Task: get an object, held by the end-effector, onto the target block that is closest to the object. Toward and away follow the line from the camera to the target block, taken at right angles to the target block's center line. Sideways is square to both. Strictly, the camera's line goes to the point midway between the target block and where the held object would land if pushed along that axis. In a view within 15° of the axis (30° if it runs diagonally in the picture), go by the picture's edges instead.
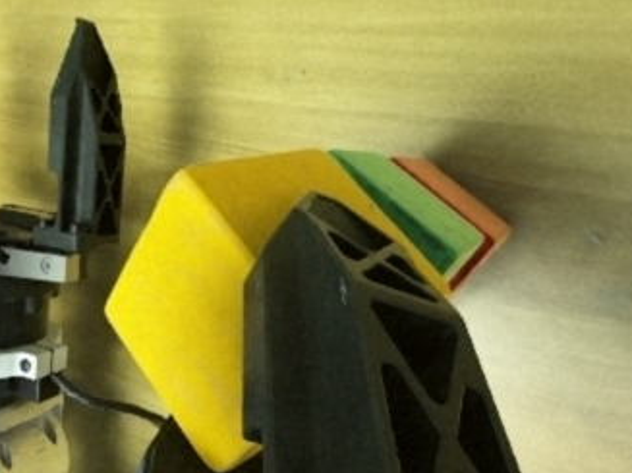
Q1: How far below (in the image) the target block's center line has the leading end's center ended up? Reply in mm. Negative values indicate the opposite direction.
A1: 1.8
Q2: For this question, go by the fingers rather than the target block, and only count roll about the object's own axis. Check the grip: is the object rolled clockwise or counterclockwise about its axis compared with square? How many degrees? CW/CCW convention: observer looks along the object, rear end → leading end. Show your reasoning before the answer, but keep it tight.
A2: Across its leading end, its midline runs from (278, 209) to (394, 347)
Square in the fingers, that would run from (274, 214) to (398, 342)
So it's rolled about 5° clockwise
Final answer: clockwise, 5 degrees
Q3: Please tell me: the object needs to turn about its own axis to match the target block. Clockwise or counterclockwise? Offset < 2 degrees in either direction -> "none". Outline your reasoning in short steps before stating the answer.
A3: Across its leading end, its midline runs from (278, 209) to (394, 347)
Matched to the target block, that would run from (274, 216) to (399, 341)
So it's rolled about 6° clockwise
Final answer: counterclockwise
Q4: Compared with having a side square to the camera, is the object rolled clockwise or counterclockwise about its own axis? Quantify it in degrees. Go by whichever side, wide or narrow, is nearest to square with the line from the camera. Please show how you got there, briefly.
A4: Across its leading end, its midline runs from (278, 209) to (394, 347)
Square to the camera, that would run from (297, 190) to (369, 361)
So it's rolled about 22° counterclockwise
Final answer: counterclockwise, 22 degrees
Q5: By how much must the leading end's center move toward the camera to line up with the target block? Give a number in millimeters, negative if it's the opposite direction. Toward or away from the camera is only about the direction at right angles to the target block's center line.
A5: -3.8
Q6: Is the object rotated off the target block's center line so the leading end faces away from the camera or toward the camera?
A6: toward
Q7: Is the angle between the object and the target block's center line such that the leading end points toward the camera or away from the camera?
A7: toward
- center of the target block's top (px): (339, 264)
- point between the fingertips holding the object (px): (268, 282)
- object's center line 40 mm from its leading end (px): (196, 332)
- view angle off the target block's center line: 24 degrees
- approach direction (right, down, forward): [0.45, -0.13, 0.88]
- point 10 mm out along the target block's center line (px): (323, 270)
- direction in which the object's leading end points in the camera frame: [0.63, -0.22, 0.74]
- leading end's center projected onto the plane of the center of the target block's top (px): (356, 265)
